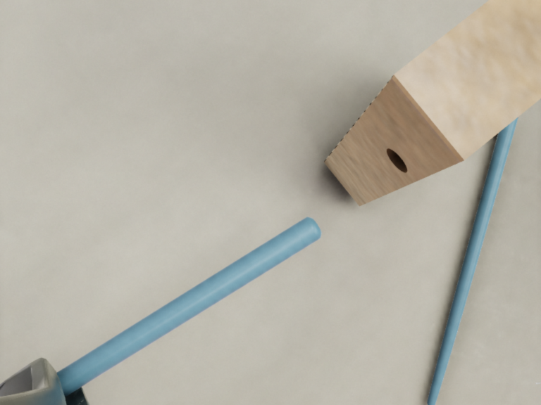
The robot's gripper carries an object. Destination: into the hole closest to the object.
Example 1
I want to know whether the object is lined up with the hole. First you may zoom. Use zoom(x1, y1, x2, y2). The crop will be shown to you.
zoom(200, 70, 450, 320)
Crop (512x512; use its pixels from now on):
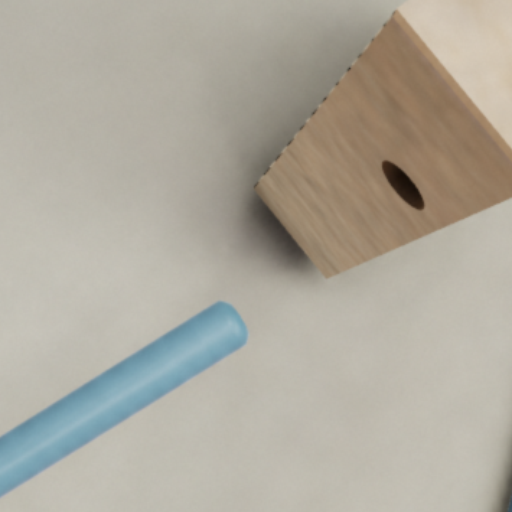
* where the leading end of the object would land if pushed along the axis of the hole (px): [416, 176]

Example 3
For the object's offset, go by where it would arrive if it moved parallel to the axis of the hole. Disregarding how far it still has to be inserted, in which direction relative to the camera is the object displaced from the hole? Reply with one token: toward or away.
toward
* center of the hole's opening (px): [402, 185]
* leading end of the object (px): [238, 318]
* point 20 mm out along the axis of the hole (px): [287, 277]
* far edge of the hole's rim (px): [395, 191]
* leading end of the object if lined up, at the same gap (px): [232, 321]

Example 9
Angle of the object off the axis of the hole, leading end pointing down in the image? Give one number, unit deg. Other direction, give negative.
7

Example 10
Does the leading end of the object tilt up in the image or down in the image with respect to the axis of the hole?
down
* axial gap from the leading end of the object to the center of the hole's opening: 29 mm
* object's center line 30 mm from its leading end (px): [33, 446]
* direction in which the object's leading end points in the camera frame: [0.85, -0.52, 0.09]
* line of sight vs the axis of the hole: 72°
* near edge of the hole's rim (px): [410, 179]
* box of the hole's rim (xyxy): [381, 160, 424, 210]
